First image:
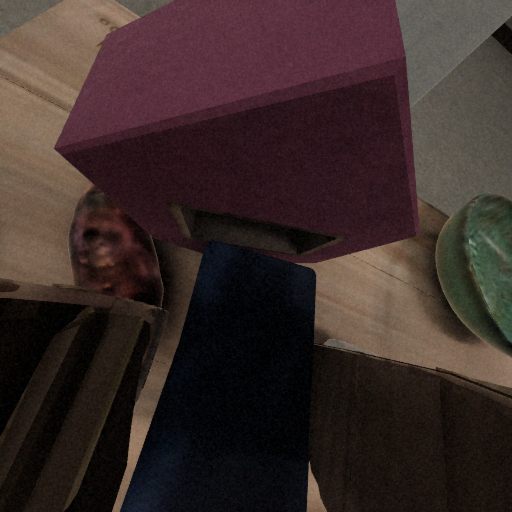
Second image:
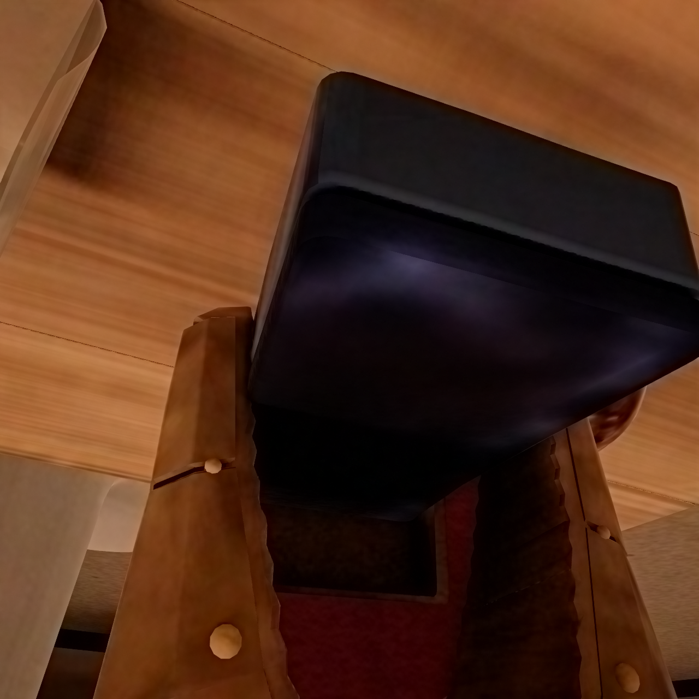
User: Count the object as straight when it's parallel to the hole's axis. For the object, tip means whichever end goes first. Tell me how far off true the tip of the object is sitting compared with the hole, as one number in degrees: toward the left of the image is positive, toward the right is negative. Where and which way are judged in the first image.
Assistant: -6°

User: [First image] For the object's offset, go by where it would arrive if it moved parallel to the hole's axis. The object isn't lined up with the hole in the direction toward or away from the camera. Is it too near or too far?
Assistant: Too far

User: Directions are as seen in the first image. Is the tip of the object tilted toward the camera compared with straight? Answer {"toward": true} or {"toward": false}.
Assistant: {"toward": false}

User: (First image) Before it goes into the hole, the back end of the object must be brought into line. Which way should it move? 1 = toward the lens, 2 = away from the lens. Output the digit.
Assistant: 2

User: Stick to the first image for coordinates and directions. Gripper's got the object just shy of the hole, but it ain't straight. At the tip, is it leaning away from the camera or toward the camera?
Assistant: Away

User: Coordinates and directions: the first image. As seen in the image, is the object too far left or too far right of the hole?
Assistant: Too far right
